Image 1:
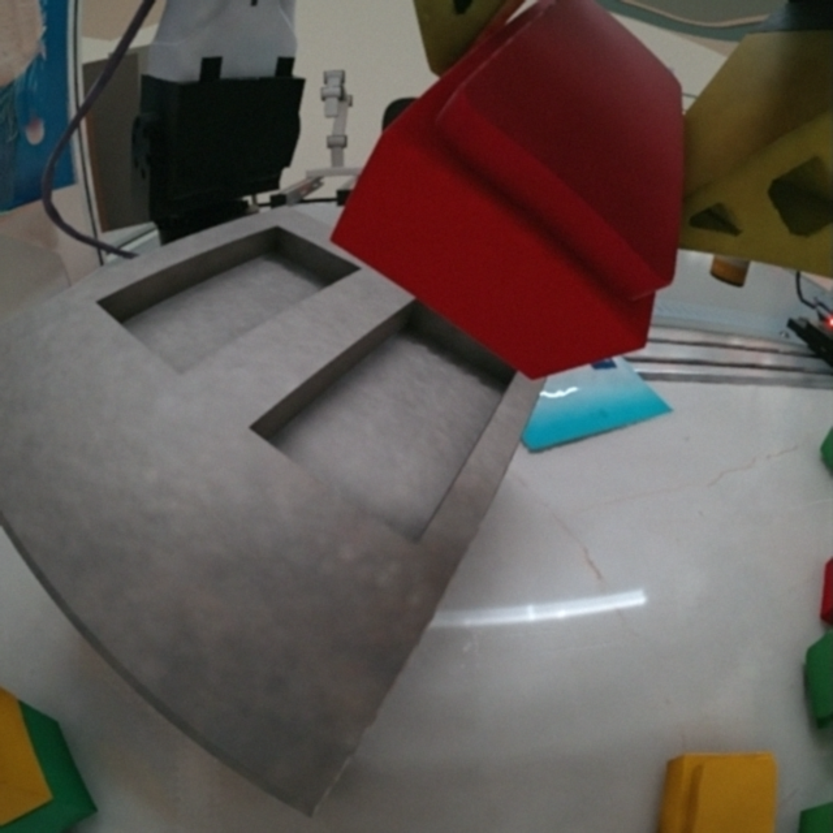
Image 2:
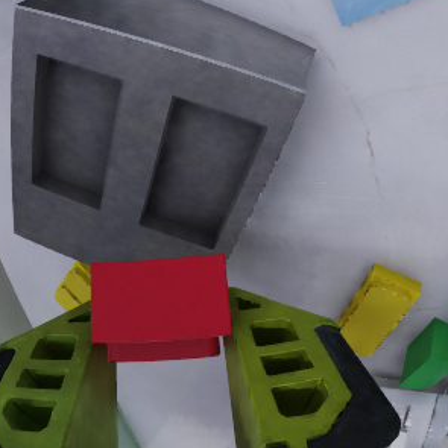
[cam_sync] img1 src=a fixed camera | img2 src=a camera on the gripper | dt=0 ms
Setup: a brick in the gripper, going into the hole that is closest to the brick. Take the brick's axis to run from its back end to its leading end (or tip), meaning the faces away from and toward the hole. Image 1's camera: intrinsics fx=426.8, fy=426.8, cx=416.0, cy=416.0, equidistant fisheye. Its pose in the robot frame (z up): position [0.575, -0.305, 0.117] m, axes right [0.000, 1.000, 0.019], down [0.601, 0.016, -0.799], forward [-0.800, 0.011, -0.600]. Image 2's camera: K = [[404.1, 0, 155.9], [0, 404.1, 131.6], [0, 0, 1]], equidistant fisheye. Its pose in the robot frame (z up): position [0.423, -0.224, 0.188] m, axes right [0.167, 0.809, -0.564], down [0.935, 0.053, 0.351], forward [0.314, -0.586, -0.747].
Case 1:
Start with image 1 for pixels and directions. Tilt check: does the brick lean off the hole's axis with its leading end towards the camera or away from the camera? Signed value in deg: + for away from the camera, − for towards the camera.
31

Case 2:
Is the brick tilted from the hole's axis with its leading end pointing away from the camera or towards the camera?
Away

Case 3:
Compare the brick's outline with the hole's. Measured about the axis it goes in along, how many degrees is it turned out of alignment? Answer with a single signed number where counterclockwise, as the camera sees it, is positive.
+14 degrees

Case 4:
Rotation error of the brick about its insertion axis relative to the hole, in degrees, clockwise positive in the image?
-14

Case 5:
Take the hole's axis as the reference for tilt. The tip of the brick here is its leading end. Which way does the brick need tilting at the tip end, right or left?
Right

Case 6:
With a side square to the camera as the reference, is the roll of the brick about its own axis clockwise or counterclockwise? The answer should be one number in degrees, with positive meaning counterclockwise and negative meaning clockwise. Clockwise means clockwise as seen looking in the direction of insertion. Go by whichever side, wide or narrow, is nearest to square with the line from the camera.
10
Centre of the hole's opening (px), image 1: [416, 385]
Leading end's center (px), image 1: [516, 170]
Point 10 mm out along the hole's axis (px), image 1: [431, 352]
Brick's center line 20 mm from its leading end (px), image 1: [598, 97]
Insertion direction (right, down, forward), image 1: [-0.32, 0.66, 0.69]
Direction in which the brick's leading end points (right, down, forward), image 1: [-0.39, 0.11, 0.91]
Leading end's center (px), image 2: [164, 279]
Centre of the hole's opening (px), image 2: [195, 182]
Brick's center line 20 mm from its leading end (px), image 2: [169, 342]
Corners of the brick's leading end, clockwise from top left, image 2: [89, 262], [224, 253], [211, 287], [128, 293]
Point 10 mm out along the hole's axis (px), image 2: [190, 197]
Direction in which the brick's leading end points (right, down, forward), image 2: [-0.06, -0.87, 0.49]
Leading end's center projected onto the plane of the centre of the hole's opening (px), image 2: [196, 182]
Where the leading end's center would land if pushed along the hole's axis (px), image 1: [417, 386]
